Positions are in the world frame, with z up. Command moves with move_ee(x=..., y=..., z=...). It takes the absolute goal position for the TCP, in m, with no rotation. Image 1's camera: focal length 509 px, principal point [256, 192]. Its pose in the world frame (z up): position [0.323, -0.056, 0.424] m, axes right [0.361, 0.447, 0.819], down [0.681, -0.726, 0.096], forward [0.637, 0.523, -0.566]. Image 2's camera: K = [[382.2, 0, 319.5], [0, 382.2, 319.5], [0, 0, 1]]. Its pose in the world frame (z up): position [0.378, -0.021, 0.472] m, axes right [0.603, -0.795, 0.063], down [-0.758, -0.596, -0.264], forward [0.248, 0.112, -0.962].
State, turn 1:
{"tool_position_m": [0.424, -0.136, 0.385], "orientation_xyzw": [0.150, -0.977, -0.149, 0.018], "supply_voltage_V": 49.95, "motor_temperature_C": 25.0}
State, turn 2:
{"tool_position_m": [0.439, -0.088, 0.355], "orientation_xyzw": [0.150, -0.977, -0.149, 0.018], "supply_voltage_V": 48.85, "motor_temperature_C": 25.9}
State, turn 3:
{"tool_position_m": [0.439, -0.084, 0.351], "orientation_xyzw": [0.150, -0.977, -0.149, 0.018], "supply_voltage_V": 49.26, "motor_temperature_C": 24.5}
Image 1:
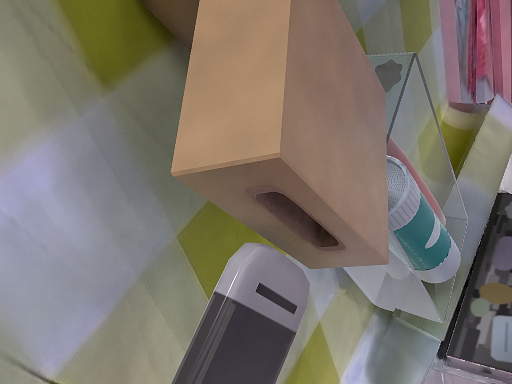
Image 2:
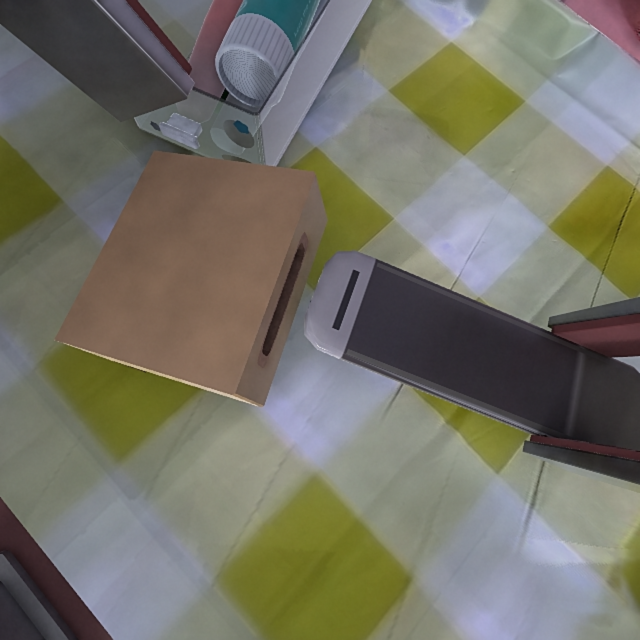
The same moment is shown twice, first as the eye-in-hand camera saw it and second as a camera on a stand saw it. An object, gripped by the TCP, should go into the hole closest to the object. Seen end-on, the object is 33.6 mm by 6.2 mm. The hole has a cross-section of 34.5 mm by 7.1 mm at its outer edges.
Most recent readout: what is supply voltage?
49.26 V

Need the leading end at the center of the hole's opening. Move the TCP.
move_ee(x=0.430, y=-0.080, z=0.357)

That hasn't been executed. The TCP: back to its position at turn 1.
move_ee(x=0.424, y=-0.136, z=0.385)
